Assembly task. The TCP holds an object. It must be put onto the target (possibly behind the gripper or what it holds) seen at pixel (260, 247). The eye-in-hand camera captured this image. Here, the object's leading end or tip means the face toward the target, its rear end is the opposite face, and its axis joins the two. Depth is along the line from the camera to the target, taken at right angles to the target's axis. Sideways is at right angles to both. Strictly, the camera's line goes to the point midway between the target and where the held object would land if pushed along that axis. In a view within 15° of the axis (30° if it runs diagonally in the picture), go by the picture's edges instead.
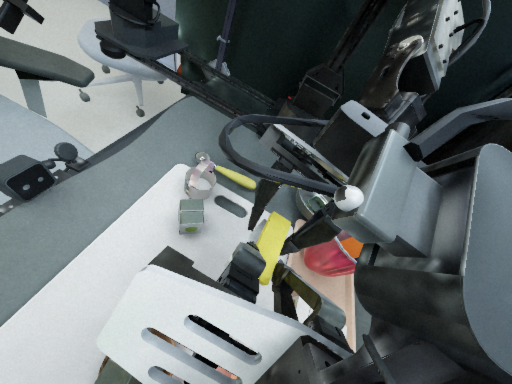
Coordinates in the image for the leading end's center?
(267, 246)
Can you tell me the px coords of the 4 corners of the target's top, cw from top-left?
(264, 217), (287, 238), (255, 286), (227, 259)
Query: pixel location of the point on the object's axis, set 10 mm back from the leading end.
(271, 244)
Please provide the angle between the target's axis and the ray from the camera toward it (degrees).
31 degrees
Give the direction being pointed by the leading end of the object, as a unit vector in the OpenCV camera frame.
[-0.40, 0.47, 0.78]
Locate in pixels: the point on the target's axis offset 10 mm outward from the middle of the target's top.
(264, 244)
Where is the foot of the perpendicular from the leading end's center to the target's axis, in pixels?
(264, 244)
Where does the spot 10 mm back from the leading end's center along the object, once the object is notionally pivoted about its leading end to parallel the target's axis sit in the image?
(271, 243)
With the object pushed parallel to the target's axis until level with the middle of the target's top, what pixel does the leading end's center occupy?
(263, 249)
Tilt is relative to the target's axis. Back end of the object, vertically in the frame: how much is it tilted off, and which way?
5°, down
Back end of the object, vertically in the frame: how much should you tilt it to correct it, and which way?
5°, up
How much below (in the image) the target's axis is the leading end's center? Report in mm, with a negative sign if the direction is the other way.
3.4
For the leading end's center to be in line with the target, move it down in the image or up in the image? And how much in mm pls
up, 3.4 mm
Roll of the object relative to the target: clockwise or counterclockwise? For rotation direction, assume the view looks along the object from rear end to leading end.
counterclockwise
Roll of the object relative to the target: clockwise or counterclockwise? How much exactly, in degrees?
counterclockwise, 13 degrees
